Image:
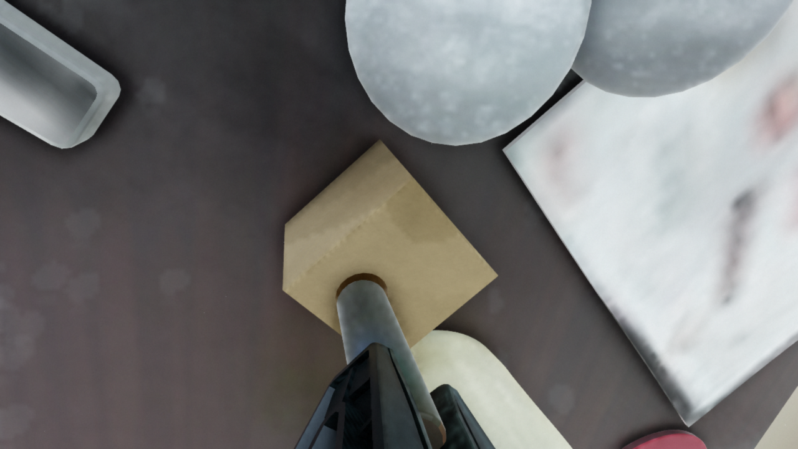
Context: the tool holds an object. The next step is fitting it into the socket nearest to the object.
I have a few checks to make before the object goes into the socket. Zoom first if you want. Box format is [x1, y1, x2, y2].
[280, 230, 420, 370]
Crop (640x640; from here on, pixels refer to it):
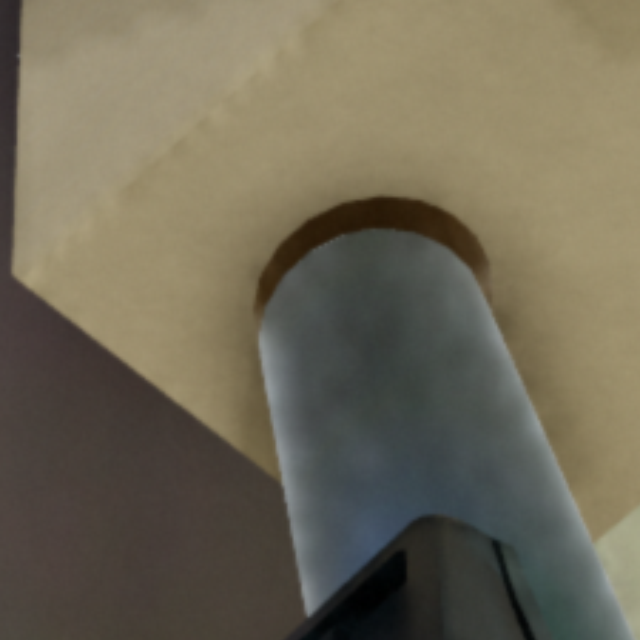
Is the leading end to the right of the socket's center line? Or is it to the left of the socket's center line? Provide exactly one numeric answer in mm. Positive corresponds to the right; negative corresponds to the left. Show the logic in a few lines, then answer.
Leading end at (373, 329), socket at (374, 301)
Gap along the axis ≈ 2.9 mm
Pushed straight in, it lands at (365, 300)
Its miss has a component of 8.8 px to the left
Scale that way ≈ 17.58 px/mm
Offset = 8.8 / 17.58 = 0.5 mm
Final answer: -0.5
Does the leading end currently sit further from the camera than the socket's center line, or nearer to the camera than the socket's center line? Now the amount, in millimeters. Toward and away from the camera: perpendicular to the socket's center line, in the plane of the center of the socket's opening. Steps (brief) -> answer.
Leading end at (373, 329), socket at (374, 301)
Gap along the axis ≈ 2.9 mm
Pushed straight in, it lands at (365, 300)
Its miss has a component of 3.7 px nearer to the camera
Scale that way ≈ 14.56 px/mm
Offset = 3.7 / 14.56 = 0.3 mm
Final answer: Nearer, 0.3 mm
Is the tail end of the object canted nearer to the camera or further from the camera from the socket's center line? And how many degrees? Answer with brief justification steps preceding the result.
If it were straight, the object would be seen about 35° from end-on
It's seen about 28° from end-on
Its tail end leans 35 - 28 = 7° nearer to the camera, so its leading end points further from the camera
Final answer: Nearer, 7 degrees
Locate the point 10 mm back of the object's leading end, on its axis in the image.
(400, 418)
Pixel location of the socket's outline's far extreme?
(400, 396)
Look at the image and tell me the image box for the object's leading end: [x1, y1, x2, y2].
[258, 223, 484, 431]
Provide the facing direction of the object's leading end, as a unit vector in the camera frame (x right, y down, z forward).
[-0.22, -0.28, 0.93]
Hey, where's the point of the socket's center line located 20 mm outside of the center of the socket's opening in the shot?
(437, 532)
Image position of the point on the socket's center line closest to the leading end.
(382, 330)
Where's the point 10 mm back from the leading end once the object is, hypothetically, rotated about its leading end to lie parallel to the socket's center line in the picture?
(402, 439)
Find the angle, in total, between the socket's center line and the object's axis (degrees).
7 degrees
